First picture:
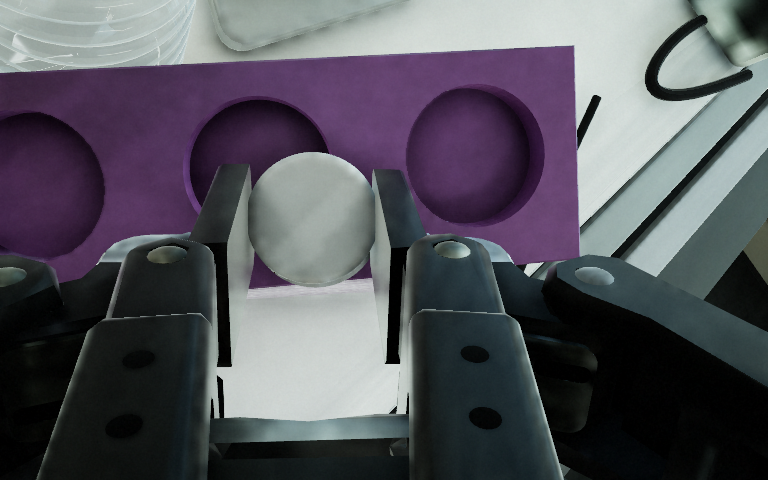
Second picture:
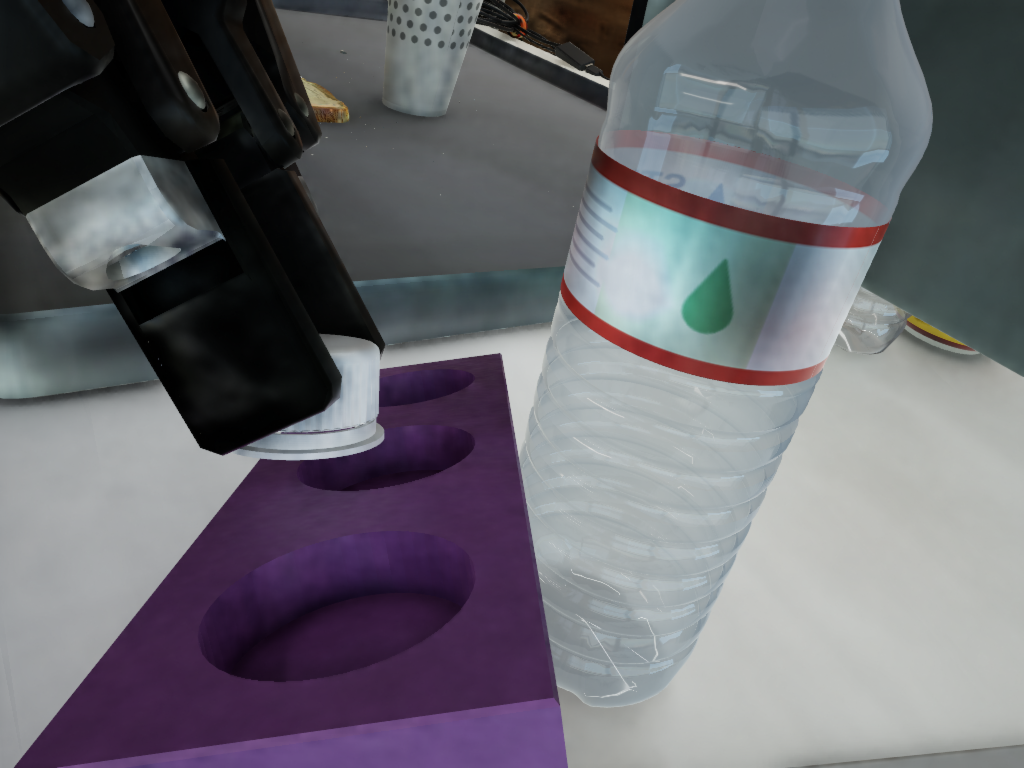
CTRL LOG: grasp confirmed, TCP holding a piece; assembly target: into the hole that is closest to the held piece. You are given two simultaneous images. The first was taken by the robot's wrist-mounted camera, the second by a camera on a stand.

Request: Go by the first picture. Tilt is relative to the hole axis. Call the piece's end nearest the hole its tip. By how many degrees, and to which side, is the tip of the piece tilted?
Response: 4° to the right

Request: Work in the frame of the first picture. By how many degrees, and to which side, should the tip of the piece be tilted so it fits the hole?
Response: 4° to the left

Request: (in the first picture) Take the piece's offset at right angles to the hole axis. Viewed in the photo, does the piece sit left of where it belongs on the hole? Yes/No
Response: No

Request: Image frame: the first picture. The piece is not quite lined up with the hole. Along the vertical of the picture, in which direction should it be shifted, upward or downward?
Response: Upward

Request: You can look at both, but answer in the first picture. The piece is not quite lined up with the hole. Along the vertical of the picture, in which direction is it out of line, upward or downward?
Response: Downward

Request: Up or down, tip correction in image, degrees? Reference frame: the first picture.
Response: Up 10°

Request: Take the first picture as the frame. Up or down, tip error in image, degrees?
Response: Down 10°
